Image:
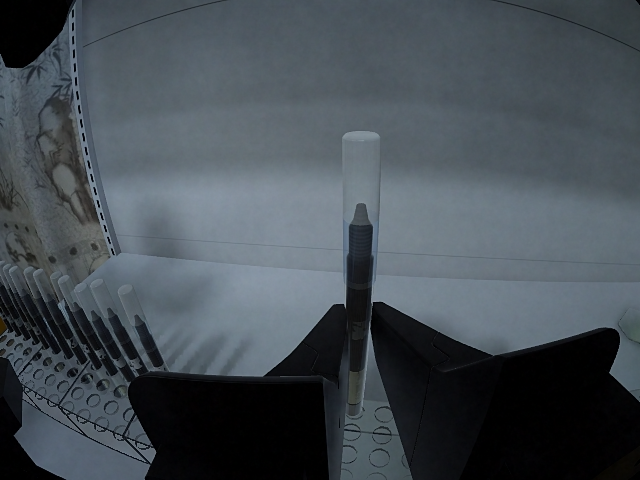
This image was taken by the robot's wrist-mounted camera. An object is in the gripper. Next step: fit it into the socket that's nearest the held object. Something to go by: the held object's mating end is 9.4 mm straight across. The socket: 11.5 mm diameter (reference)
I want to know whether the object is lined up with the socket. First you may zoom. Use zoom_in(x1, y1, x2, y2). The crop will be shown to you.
zoom_in(280, 340, 420, 480)
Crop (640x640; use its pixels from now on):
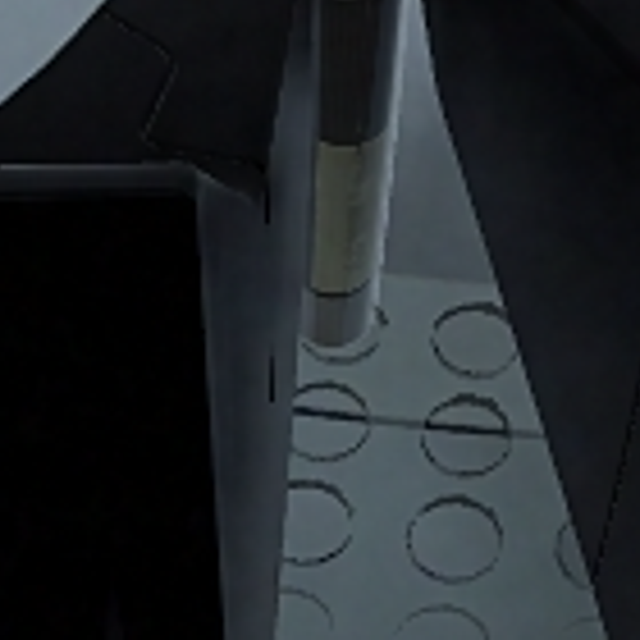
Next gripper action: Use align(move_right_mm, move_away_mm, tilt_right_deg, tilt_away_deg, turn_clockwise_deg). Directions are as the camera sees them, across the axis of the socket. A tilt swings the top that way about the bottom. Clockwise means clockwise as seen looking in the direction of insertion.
align(0.1, 4.1, 0, 4, 0)
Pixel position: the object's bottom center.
[331, 315]
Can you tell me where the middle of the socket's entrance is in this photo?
[324, 418]
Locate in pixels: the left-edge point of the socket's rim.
[279, 416]
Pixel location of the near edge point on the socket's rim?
[320, 457]
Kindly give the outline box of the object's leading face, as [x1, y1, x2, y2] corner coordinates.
[289, 279, 374, 352]
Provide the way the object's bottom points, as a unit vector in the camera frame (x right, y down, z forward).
[0.05, 0.85, 0.52]
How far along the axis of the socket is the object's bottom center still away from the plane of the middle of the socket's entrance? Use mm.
34.2 mm
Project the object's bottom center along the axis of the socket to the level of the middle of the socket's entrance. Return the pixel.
[321, 445]
